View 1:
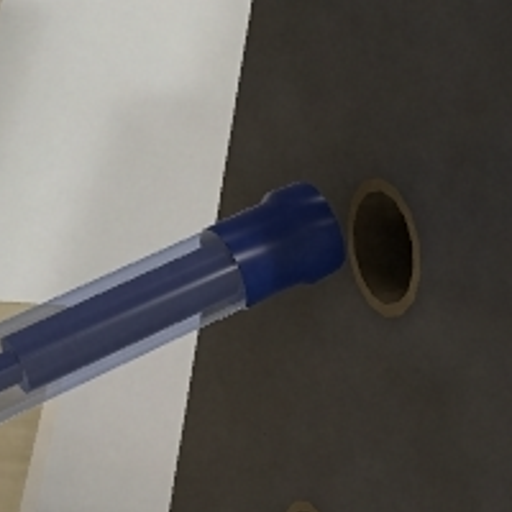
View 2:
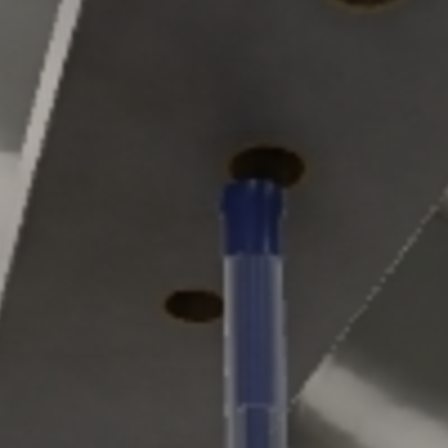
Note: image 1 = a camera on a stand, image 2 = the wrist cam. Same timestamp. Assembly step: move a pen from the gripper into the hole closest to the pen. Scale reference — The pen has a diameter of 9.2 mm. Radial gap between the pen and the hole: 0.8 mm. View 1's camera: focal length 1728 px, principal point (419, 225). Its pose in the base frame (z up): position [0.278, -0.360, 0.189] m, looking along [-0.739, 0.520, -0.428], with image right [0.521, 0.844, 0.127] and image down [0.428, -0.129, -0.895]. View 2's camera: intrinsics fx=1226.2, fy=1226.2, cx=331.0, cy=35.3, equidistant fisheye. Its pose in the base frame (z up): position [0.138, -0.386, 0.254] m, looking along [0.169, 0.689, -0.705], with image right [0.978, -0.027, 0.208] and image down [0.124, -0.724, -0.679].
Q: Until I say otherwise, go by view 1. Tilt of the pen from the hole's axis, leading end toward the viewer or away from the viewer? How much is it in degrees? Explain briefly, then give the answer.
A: If it were straight, the pen would be seen about 62° from end-on
It's seen about 67° from end-on
Its back end leans 67 - 62 = 5° away from the viewer, so its leading end points toward the viewer
Final answer: 5 degrees toward
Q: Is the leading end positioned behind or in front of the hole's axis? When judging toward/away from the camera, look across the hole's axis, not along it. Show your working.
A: View 1: leading end at (318, 225), hole at (382, 247)
View 2: leading end at (251, 191), hole at (266, 169)
Let g be the gap along the axis, d the offset away from view 1's camera, and s the offset downward in view 1
s ≈ -2.9 mm
In view 1 it looks 5.4 mm out along the axis: 0.87 g + 0.5 d + 0.01 s = 5.4
In view 2 it looks -2.0 mm across the axis (right is positive): -0.94 d + 0.35 s = -2.0
Solving: g = 5.6 mm, d = 1.0 mm
Final answer: behind
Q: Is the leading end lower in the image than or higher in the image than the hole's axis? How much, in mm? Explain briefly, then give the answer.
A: Leading end at (318, 225), hole at (382, 247)
Gap along the axis ≈ 5.7 mm
Pushed straight in, it lands at (372, 217)
Its miss has a component of 31.5 px toward the top of the picture
Scale that way ≈ 10.89 px/mm
Offset = 31.5 / 10.89 = 2.9 mm
Final answer: 2.9 mm higher
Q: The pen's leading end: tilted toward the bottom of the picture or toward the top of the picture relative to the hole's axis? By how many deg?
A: 15 degrees up
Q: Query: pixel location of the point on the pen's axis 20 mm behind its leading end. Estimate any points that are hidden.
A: (122, 316)
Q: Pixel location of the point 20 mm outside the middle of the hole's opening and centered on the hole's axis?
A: (182, 279)
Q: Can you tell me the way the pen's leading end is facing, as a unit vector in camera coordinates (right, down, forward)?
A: [0.81, -0.39, 0.44]
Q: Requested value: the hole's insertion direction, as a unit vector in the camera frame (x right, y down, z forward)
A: [0.84, -0.13, 0.52]
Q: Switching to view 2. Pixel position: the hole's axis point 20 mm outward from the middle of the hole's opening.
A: (266, 289)
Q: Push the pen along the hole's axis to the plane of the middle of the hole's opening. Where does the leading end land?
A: (252, 158)
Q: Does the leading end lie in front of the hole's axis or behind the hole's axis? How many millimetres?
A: 2.3 mm in front
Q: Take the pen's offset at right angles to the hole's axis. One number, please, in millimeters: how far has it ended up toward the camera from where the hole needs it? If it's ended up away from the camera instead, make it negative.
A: +2.3 mm
